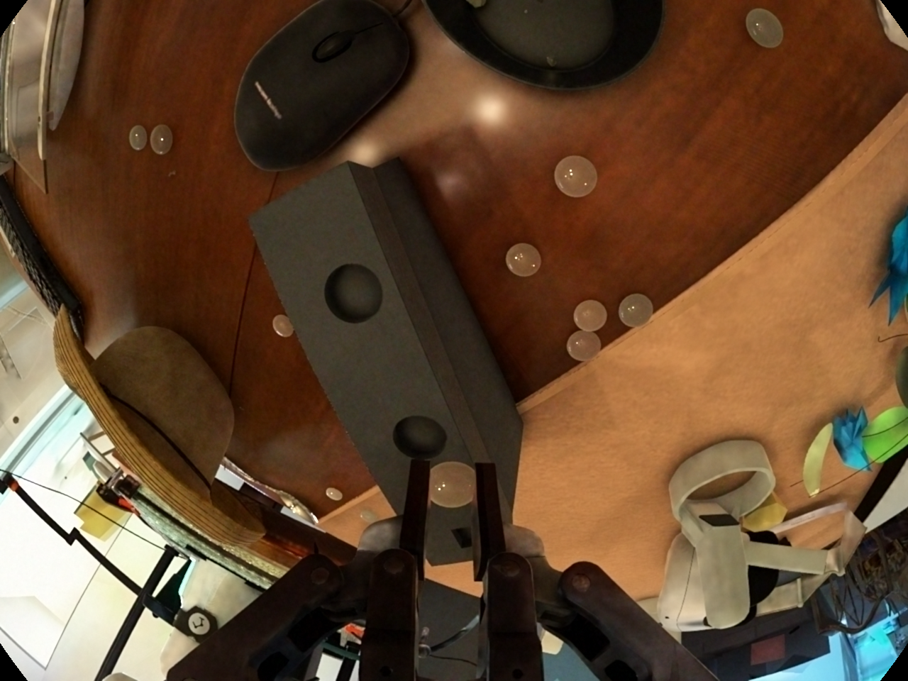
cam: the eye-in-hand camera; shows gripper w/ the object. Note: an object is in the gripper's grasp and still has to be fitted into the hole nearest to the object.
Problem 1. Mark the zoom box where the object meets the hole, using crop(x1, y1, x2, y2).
crop(360, 330, 590, 560)
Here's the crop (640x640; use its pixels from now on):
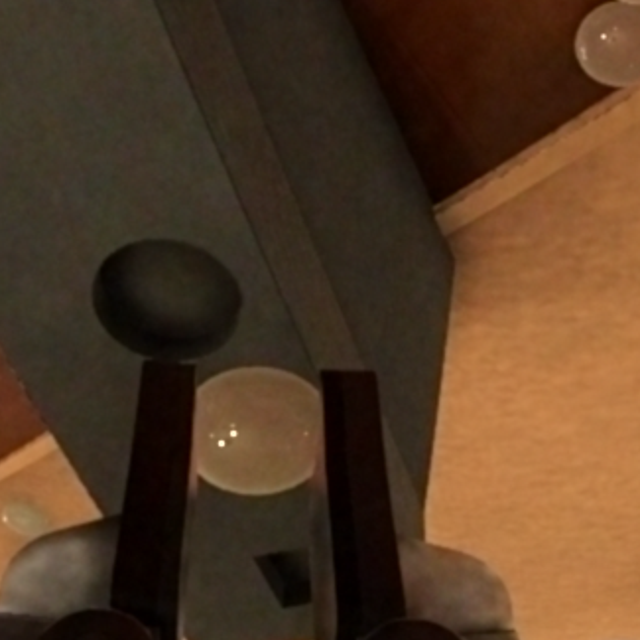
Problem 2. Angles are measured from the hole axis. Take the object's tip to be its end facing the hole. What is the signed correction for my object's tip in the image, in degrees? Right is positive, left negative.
4°
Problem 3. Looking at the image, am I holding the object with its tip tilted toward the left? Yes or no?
Yes
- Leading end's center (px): (256, 411)
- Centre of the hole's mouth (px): (166, 302)
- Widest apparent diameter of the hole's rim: 152 px
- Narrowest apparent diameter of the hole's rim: 120 px
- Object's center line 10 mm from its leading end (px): (255, 464)
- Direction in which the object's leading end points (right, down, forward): [0.01, -0.35, 0.93]
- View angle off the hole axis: 36°
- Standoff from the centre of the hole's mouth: 20 mm
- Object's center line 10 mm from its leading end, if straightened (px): (248, 463)
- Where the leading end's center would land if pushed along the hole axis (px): (268, 324)
